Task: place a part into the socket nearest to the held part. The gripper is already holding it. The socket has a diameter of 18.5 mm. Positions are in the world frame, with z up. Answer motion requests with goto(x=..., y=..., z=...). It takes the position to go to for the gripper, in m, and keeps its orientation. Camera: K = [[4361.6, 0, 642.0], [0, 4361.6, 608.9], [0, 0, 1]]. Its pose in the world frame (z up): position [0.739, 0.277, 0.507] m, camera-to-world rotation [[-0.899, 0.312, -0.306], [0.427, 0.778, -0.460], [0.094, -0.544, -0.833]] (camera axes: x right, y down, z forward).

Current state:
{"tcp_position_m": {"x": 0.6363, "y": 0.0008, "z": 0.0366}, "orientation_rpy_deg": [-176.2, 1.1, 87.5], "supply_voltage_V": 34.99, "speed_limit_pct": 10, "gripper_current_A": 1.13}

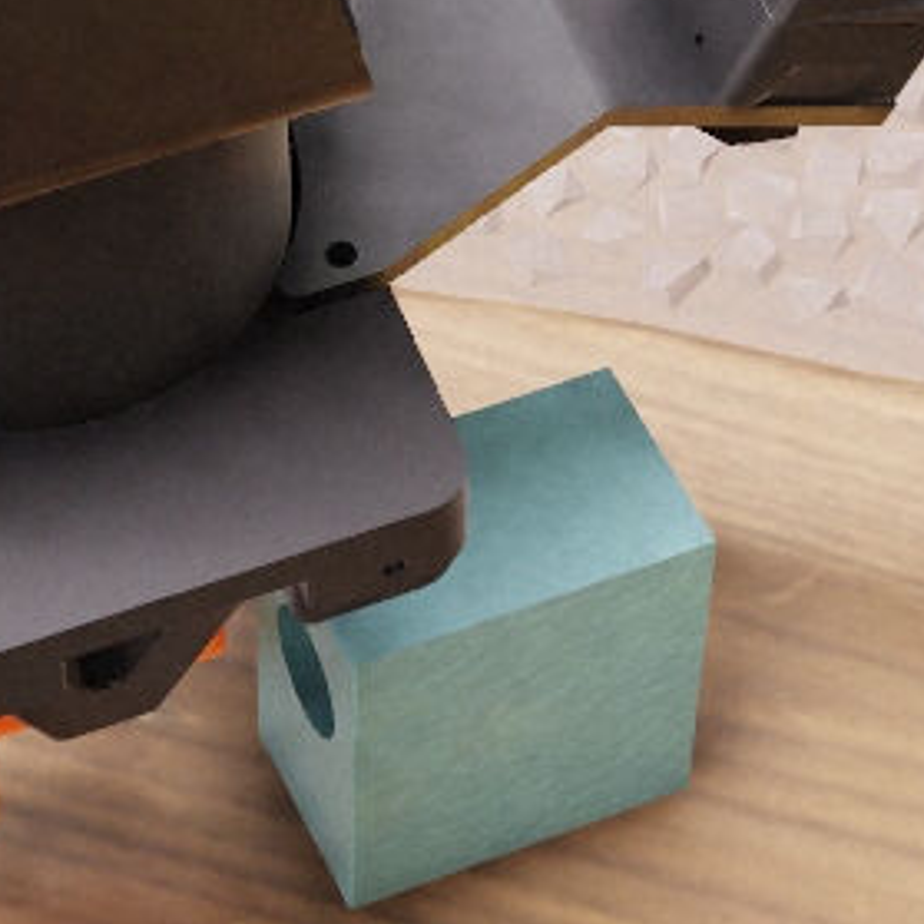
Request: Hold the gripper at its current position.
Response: goto(x=0.6363, y=0.0008, z=0.0366)
